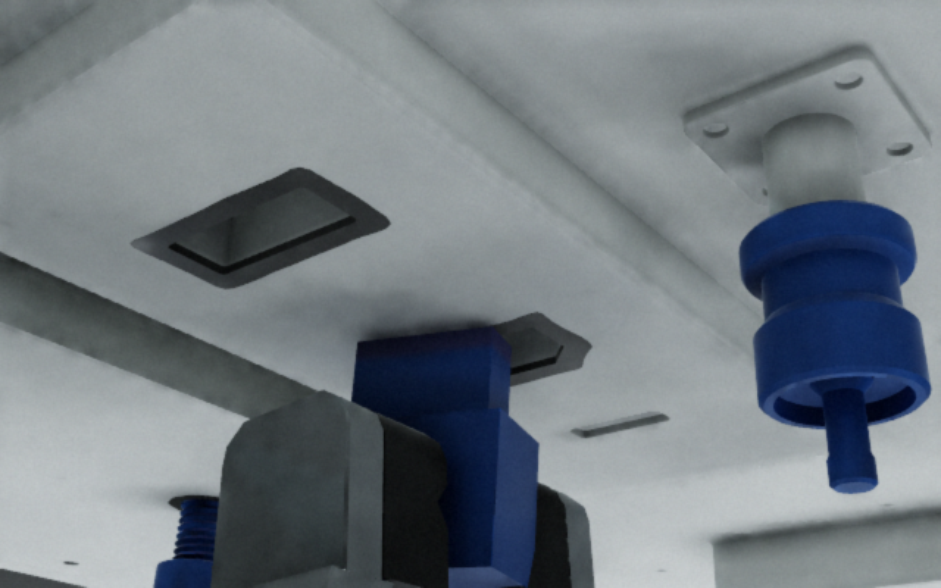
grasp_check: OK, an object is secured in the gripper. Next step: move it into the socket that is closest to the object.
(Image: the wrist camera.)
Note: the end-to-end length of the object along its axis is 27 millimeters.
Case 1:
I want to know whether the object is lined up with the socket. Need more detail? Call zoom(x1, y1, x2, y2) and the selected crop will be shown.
zoom(250, 168, 670, 588)
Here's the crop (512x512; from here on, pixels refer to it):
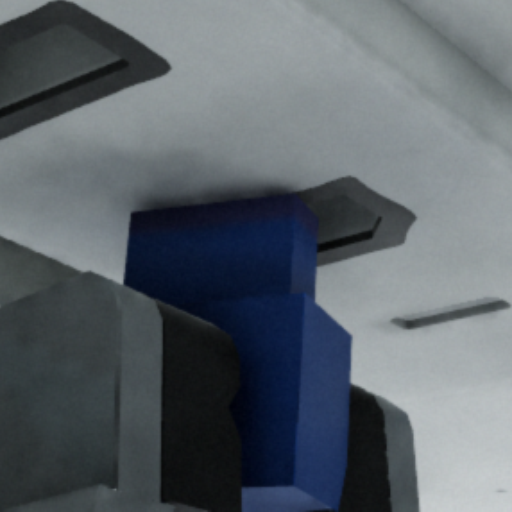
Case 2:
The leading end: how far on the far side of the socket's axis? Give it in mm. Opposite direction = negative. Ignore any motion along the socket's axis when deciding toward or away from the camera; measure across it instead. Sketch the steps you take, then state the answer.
Leading end at (228, 218), socket at (295, 234)
Gap along the axis ≈ 0.6 mm
Pushed straight in, it lands at (228, 213)
Its miss has a component of 18.2 px toward the camera
Scale that way ≈ 4.21 px/mm
Offset = 18.2 / 4.21 = 4.3 mm
=> -4.3
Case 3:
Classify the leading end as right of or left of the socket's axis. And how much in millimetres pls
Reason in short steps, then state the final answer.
Leading end at (228, 218), socket at (295, 234)
Gap along the axis ≈ 0.6 mm
Pushed straight in, it lands at (228, 213)
Its miss has a component of 68.0 px left
Scale that way ≈ 10.37 px/mm
Offset = 68.0 / 10.37 = 6.6 mm
=> 6.6 mm left
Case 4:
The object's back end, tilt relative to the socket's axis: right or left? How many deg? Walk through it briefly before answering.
Leading end at (228, 218)
10 mm back along its center line: (220, 319)
If it were straight, that would be at (223, 318)
The difference has a component of 2.5 px left
At about 10.92 px/mm, that's 2.5 / 10.92 = 0.2 mm
Its back end leans asin(0.2 / 10) = 1° that way, so its leading end points right
=> 1° left
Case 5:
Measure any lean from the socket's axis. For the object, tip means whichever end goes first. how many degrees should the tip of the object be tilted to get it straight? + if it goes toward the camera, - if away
-2°
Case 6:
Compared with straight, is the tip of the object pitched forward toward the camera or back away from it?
The tip is pitched forward toward the camera.
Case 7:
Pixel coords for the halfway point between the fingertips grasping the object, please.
(206, 343)
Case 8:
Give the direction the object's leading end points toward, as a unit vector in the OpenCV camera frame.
[0.06, -0.90, 0.43]
